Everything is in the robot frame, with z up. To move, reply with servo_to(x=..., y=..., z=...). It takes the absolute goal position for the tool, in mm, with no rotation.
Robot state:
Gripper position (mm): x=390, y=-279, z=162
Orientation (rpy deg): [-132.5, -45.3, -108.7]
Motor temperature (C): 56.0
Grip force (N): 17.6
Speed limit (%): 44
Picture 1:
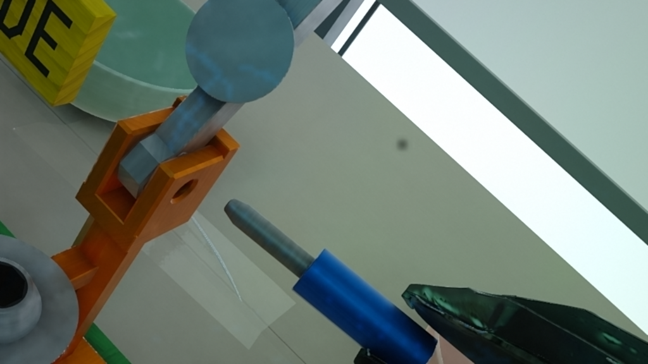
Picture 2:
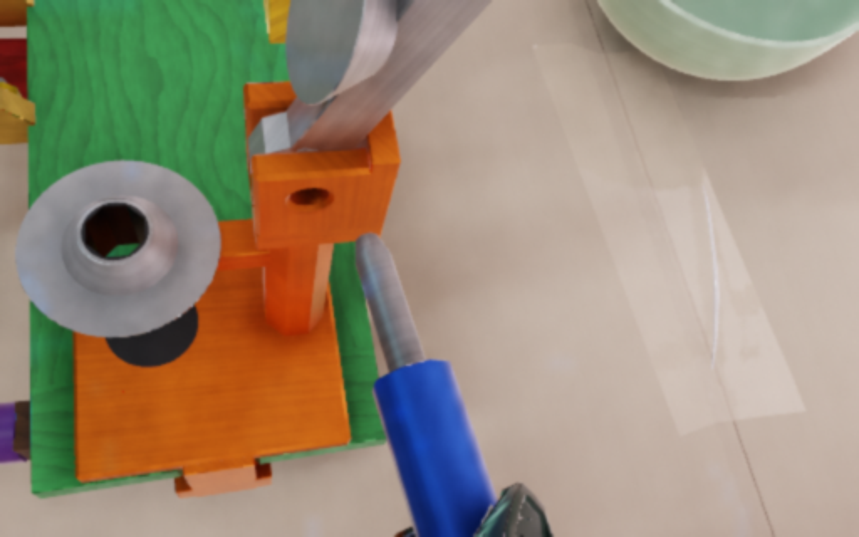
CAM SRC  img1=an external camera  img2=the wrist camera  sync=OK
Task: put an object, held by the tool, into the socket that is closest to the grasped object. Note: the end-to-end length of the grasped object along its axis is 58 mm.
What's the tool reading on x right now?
390
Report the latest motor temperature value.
56.0 C
